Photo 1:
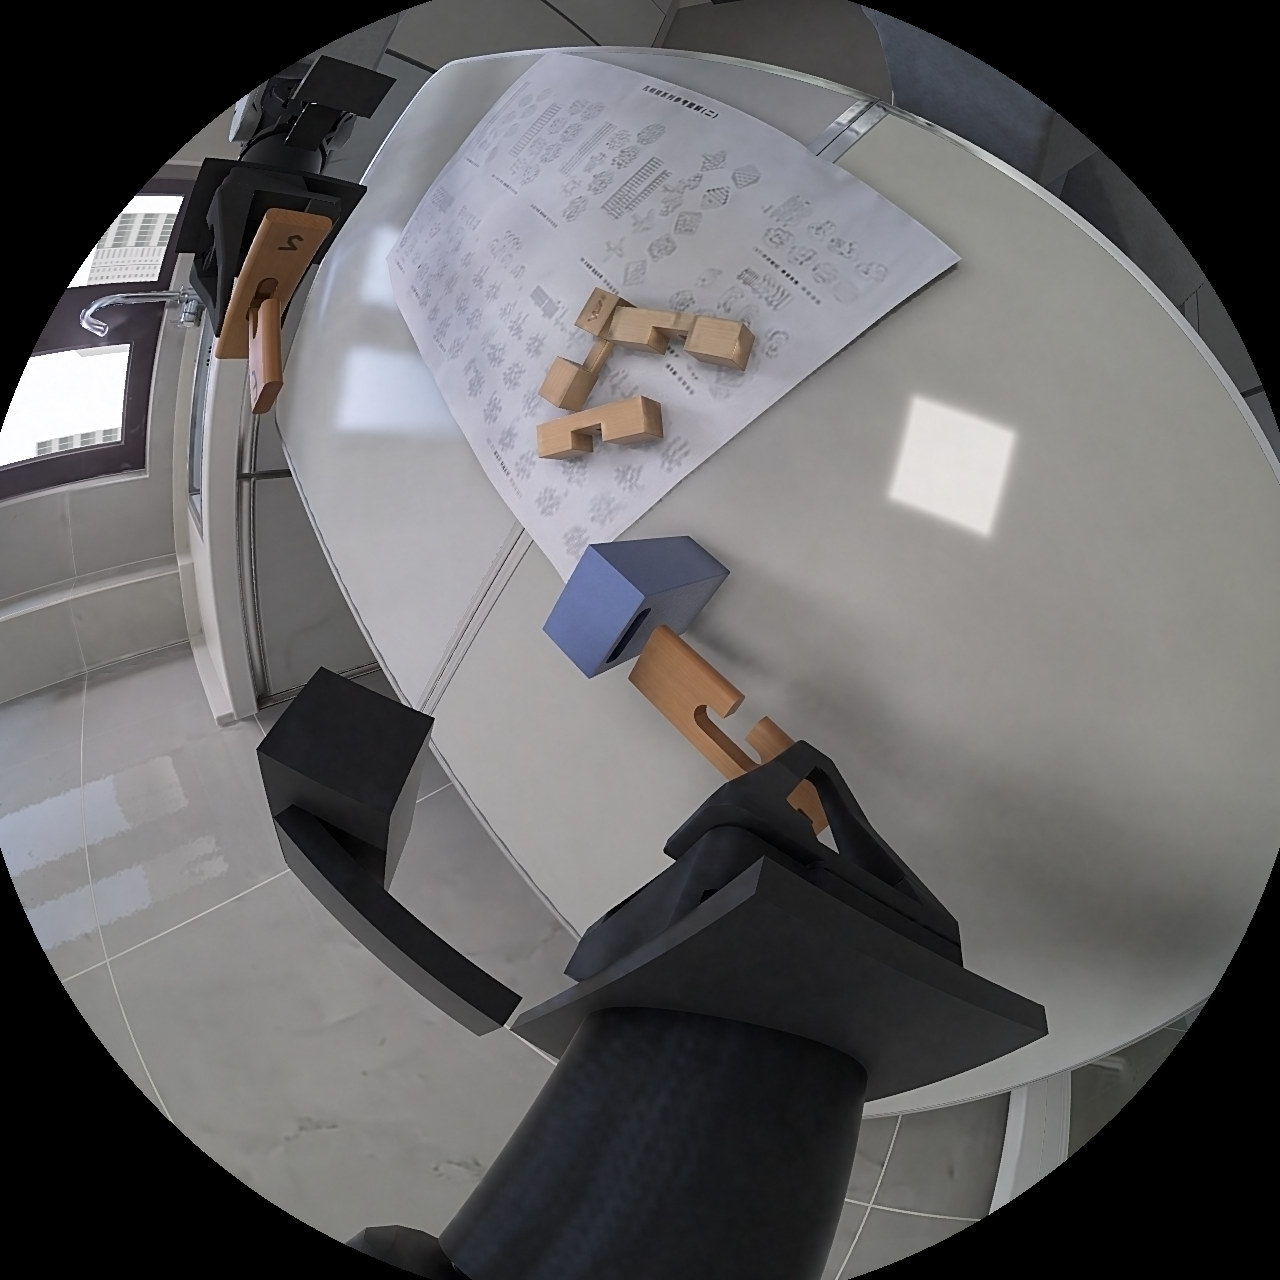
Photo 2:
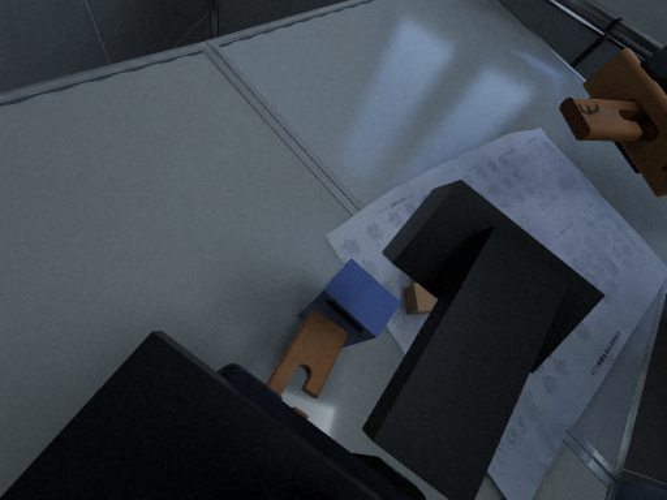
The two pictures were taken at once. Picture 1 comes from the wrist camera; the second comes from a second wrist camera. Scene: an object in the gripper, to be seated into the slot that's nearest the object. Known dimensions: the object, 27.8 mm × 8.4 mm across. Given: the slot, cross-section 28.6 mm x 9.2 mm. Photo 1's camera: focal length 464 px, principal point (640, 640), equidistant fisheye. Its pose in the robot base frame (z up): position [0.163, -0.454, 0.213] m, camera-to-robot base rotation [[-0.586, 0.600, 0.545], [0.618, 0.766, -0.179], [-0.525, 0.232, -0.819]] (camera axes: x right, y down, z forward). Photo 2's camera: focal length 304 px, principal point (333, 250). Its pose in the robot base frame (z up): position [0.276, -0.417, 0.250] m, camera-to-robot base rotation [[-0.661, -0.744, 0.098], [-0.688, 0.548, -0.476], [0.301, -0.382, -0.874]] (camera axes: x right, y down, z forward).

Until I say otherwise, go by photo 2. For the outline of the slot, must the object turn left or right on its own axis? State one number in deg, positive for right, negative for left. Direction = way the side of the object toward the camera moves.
0
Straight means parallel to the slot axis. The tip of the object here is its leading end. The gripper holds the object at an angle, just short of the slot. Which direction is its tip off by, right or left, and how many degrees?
Left, 9 degrees
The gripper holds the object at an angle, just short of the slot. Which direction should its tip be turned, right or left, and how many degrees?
Right, 9 degrees
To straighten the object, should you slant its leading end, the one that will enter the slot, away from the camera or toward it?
toward
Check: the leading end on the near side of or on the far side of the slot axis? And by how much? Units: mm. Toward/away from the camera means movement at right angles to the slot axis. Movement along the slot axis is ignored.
far side, 6.6 mm
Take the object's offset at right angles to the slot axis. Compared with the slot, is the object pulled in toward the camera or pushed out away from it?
Pushed out
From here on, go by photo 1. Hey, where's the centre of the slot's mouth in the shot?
(628, 636)
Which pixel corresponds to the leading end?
(647, 653)
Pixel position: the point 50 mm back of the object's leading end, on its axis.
(740, 742)
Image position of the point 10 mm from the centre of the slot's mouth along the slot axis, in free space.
(646, 654)
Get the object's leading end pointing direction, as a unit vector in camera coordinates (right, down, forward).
[-0.64, -0.61, 0.46]
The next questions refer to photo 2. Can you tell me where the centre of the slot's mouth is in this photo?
(344, 316)
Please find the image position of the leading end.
(329, 323)
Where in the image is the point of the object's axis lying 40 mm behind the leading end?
(296, 382)
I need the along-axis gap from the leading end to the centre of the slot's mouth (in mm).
7.9 mm
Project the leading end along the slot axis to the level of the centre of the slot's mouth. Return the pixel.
(336, 314)
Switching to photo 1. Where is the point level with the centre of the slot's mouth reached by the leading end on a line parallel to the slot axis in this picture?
(633, 639)
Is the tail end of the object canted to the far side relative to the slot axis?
no
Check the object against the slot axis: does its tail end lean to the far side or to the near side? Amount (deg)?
near side, 13°
